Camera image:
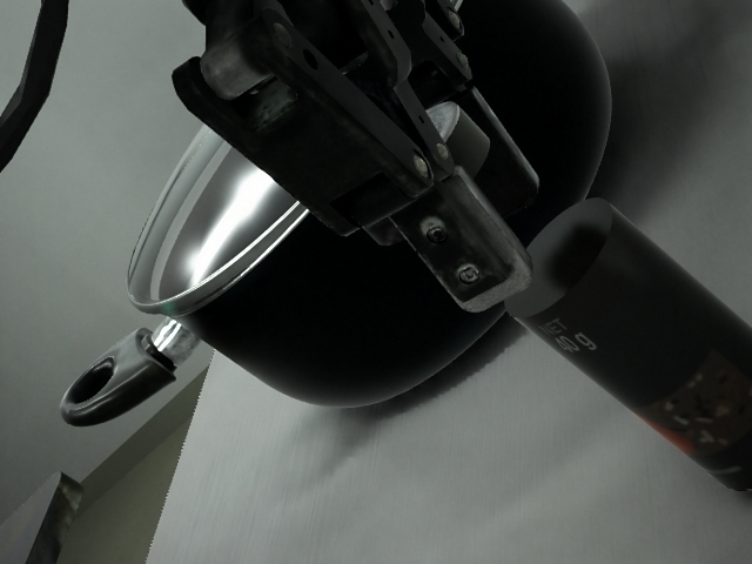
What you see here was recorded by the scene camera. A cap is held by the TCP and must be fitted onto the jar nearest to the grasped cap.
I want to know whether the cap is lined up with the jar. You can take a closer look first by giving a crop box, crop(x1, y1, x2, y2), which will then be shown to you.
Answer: crop(350, 60, 710, 420)
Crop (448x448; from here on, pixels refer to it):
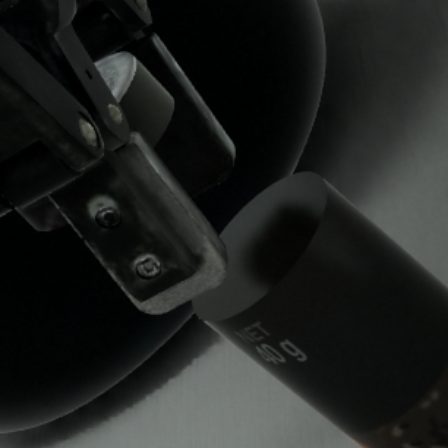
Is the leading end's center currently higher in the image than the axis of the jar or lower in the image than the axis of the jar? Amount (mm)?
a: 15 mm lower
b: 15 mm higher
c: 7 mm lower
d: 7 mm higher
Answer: c
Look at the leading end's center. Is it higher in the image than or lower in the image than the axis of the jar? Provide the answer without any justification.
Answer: Lower
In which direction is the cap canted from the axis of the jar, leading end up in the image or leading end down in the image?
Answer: Down
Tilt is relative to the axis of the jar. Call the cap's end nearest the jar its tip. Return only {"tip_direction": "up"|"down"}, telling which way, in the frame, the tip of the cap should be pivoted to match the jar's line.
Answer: {"tip_direction": "up"}
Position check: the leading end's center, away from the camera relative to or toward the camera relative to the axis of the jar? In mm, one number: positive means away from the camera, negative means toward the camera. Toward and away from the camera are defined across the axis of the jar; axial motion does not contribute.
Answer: 6
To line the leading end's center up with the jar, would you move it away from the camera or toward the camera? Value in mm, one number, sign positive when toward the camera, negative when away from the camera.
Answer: 6
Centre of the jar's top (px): (257, 245)
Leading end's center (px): (101, 161)
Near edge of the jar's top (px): (289, 271)
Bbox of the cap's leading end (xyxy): [31, 93, 173, 231]
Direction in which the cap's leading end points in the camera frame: [0.68, 0.66, 0.32]
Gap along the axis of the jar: 38 mm
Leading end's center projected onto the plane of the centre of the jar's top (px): (226, 264)
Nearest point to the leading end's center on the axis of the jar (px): (131, 140)
